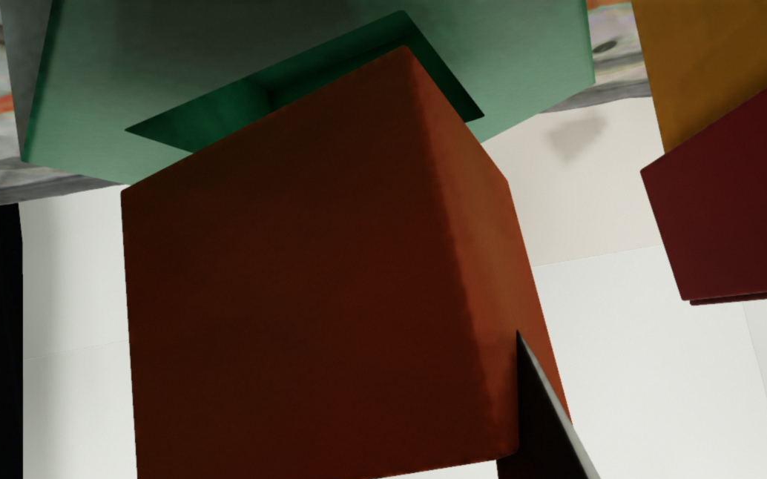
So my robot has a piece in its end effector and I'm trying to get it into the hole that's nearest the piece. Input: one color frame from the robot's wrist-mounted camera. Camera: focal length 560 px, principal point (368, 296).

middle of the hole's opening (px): (324, 122)
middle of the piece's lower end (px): (333, 183)
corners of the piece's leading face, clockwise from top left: (117, 189), (405, 39), (507, 178), (296, 257)
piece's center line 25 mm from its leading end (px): (353, 299)
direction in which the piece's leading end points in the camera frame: [-0.17, -0.95, 0.27]
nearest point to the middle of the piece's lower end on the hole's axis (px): (337, 192)
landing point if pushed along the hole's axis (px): (320, 109)

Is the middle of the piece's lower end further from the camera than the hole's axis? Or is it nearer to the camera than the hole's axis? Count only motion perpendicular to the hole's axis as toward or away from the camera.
nearer

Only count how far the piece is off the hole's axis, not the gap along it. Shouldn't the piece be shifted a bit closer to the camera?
No

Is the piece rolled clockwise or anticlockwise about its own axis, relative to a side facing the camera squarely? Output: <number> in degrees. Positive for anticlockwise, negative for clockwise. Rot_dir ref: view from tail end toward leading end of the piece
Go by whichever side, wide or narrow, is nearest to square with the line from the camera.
27

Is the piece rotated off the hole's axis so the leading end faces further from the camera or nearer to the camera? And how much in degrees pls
11° further

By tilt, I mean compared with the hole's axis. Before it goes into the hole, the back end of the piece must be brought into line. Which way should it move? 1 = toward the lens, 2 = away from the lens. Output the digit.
2

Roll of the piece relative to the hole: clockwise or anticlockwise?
anticlockwise

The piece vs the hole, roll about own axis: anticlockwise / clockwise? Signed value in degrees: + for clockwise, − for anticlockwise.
-2

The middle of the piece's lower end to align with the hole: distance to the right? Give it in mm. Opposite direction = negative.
0.4

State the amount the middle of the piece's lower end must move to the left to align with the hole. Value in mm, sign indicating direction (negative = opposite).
-0.4
